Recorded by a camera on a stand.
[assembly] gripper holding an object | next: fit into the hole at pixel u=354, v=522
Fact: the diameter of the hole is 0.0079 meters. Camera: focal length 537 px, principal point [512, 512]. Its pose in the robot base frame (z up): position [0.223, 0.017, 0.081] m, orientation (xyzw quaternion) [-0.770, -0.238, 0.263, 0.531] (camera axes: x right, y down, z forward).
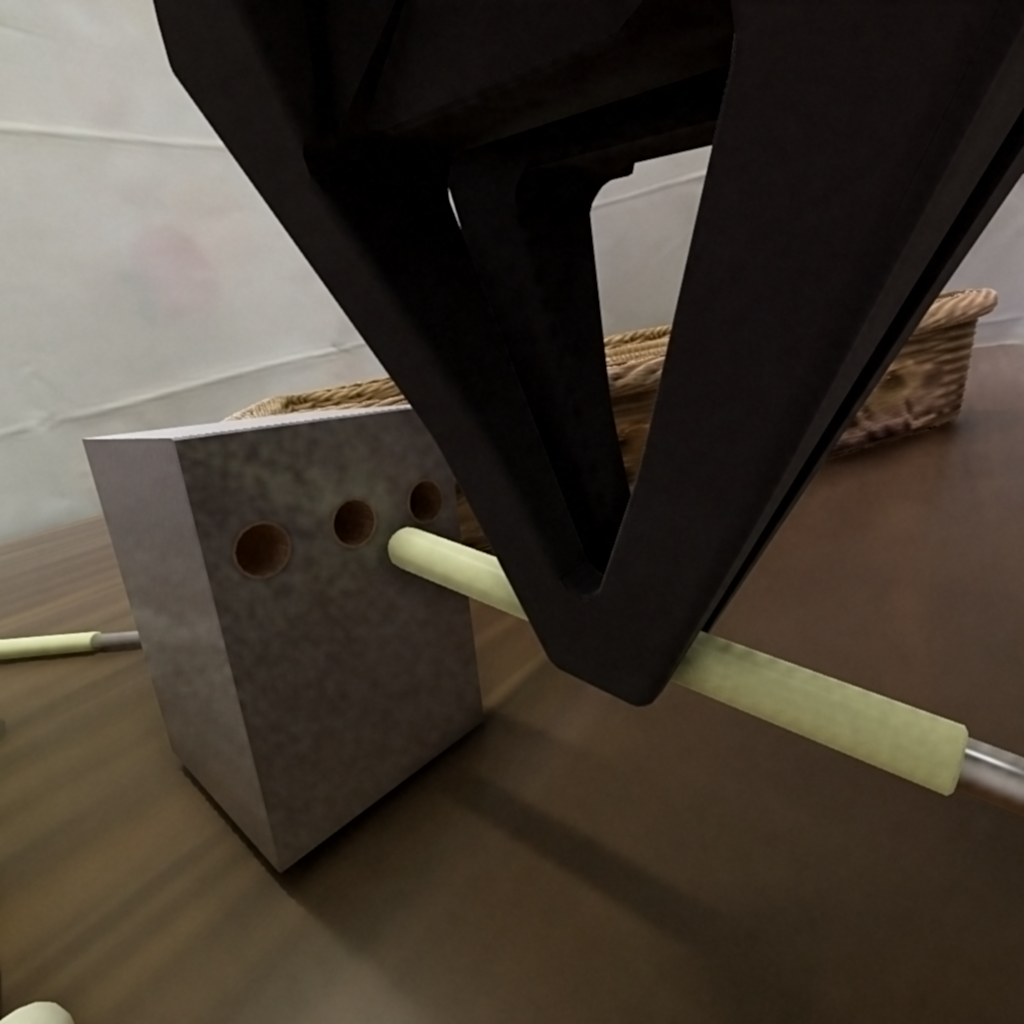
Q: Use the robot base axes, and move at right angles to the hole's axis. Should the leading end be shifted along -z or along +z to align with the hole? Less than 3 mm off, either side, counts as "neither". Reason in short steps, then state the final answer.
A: Move down in the image ≈ -2.3 mm, along [0.00, -0.50, -0.87]
Move farther from the camera ≈ -8.1 mm, along [0.00, 0.87, -0.50]
z: -2.3 × -0.87 + -8.1 × -0.5 = 6.1 mm
=> +z
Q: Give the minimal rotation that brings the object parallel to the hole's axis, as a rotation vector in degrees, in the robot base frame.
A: [0, -7, 1]
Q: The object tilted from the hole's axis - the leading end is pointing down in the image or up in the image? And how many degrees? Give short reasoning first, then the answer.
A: Leading end at [399, 544]
50 mm back along its center line: [650, 642]
If it were straight, that would be at [653, 597]
The difference has a component of 45.5 px down in the image
At about 8.34 px/mm, that's 45.5 / 8.34 = 5.5 mm
Its back end leans asin(5.5 / 50) = 6° that way, so its leading end points up in the image
=> 6° up
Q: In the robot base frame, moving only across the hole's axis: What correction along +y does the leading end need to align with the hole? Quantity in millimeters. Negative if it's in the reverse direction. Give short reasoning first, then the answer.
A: Move down in the image ≈ -2.3 mm, along [0.00, -0.50, -0.87]
Move farther from the camera ≈ -8.1 mm, along [0.00, 0.87, -0.50]
y: -2.3 × -0.5 + -8.1 × 0.87 = -5.9 mm
=> -5.9
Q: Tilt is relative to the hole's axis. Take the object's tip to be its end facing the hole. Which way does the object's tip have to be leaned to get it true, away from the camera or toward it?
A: Away
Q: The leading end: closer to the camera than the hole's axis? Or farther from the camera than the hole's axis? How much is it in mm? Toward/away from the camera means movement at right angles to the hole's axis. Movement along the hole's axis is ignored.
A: 8.1 mm farther
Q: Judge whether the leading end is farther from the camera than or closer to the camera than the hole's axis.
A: Farther
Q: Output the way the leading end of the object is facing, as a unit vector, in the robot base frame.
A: [-0.99, 0.02, 0.11]
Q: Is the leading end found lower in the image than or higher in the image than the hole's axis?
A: Lower
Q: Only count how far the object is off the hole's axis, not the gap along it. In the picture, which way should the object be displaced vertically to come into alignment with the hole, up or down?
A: Up
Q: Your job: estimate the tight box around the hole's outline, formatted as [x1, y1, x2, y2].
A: [333, 499, 374, 545]
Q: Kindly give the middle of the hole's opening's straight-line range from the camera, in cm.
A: 9.7 cm
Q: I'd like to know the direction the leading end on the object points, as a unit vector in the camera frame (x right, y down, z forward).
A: [-0.75, -0.20, 0.63]
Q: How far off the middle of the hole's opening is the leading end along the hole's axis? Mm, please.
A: 2.9 mm
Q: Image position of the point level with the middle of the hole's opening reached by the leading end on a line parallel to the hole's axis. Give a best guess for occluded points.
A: [389, 542]
